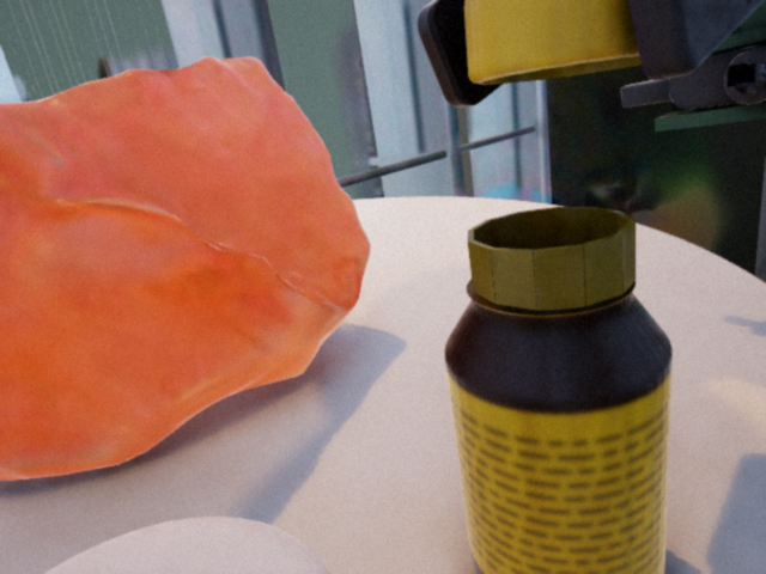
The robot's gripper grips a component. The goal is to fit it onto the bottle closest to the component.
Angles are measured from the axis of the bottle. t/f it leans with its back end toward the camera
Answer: false
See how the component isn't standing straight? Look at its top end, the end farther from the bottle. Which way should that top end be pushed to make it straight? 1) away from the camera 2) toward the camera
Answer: 2
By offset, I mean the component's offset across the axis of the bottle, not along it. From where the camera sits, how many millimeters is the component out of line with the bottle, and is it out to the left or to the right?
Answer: 8 mm, to the right
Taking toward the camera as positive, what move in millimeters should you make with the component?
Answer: -3 mm
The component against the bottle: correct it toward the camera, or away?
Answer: away
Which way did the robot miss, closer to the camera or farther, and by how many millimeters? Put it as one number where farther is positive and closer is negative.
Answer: -3 mm
